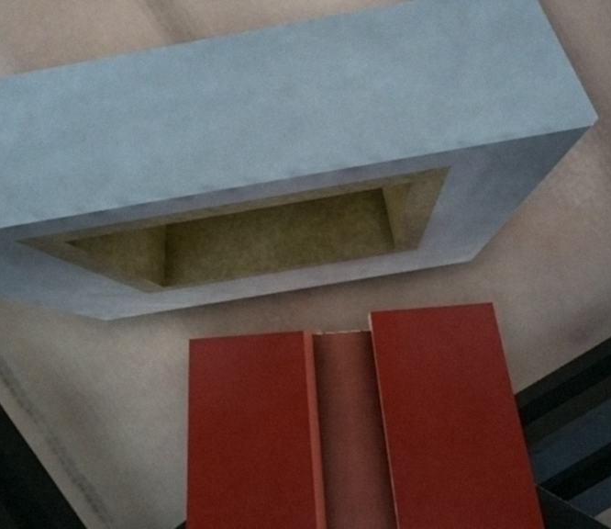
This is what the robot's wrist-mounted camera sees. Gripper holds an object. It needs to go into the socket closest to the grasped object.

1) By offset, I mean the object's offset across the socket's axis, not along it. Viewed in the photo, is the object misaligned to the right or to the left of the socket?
Right
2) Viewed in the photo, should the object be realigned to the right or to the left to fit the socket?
Left
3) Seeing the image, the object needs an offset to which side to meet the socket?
The left
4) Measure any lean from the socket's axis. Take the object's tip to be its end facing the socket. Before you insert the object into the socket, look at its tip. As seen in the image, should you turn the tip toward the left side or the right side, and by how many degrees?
The left side, 2 degrees
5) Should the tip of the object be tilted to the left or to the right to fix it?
The tip should be tilted to the left.
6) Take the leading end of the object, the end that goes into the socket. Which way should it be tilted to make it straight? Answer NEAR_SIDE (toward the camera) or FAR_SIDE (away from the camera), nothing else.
FAR_SIDE
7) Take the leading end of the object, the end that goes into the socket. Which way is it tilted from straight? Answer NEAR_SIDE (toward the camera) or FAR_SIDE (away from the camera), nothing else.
NEAR_SIDE
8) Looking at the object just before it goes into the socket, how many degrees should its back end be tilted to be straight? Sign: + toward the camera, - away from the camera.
+9°
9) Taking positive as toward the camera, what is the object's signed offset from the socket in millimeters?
-2 mm
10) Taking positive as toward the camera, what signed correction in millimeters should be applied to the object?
+2 mm
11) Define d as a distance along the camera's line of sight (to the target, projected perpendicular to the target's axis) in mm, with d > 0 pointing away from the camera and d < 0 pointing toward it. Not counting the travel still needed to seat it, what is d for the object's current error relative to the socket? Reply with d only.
2
